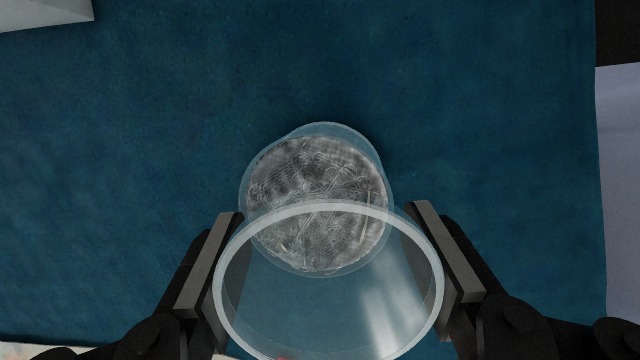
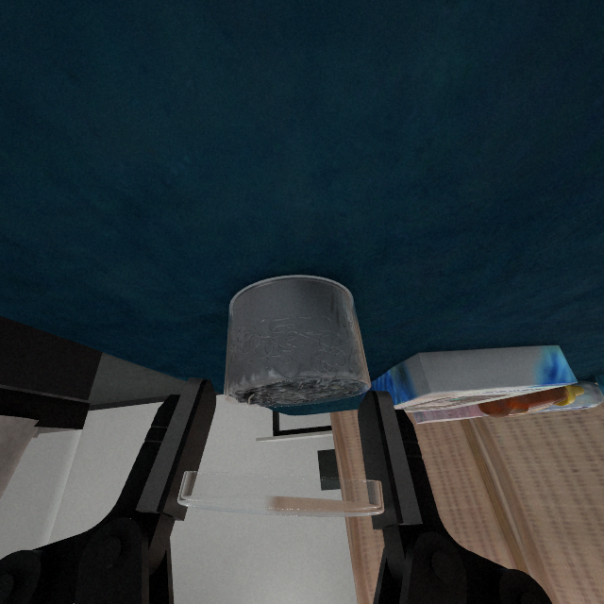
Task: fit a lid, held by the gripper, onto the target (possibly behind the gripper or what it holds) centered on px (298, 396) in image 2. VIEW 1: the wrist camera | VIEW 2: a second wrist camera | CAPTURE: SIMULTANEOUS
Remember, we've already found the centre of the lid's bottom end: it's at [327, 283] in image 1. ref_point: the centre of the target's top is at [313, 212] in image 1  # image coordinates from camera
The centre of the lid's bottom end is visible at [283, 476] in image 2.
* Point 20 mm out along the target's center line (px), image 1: [302, 241]
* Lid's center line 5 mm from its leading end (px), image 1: [328, 297]
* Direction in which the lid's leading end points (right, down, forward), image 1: [-0.01, -0.39, 0.92]
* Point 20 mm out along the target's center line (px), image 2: [302, 454]
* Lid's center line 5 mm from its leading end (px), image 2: [282, 496]
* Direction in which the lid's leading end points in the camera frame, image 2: [0.04, -0.82, 0.57]
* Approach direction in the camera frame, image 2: [-0.08, -0.87, 0.49]
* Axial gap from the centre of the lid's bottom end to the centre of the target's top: 25.3 mm
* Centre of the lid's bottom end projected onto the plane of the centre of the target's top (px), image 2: [280, 393]
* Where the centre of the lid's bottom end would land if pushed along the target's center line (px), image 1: [334, 237]
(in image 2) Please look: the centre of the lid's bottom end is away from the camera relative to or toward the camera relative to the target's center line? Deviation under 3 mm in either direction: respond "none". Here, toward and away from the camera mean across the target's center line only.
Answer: Toward
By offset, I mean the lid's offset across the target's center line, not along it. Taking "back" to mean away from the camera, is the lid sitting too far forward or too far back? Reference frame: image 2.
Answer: too far forward
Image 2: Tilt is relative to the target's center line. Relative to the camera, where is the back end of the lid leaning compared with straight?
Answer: Toward the camera
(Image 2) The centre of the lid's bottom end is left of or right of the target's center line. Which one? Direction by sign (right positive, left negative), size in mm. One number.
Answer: -6.9
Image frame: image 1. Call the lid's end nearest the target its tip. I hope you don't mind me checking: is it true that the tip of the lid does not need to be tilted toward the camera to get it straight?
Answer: Yes
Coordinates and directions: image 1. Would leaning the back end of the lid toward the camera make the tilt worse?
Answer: No
